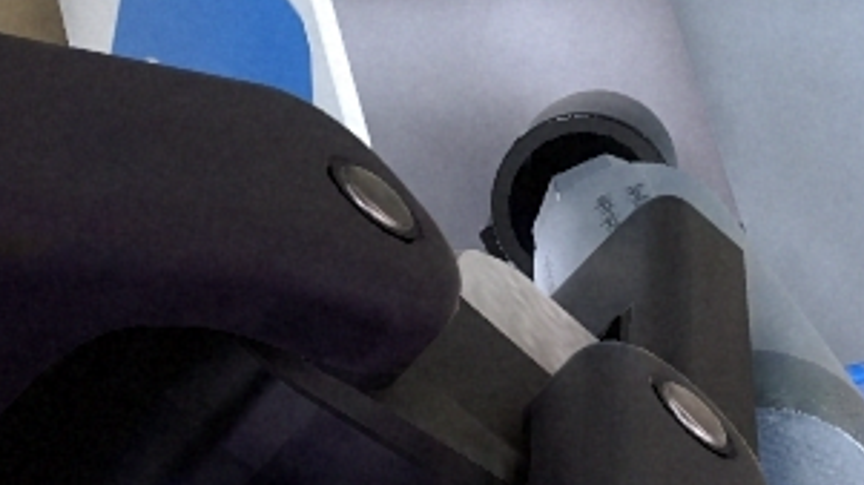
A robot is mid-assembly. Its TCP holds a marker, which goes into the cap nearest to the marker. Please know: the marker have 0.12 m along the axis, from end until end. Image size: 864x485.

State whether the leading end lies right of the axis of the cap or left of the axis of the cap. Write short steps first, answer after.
Leading end at [606, 226], cap at [583, 206]
Gap along the axis ≈ 17.8 mm
Pushed straight in, it lands at [614, 202]
Its miss has a component of 31.1 px right
Scale that way ≈ 8.43 px/mm
Offset = 31.1 / 8.43 = 3.7 mm
Final answer: Right

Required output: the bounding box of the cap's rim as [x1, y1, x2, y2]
[508, 131, 657, 279]

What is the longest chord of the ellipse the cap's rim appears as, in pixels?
151 px

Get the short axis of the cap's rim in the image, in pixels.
147 px

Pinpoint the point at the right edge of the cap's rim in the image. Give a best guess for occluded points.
[659, 206]

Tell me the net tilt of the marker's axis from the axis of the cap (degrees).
7 degrees
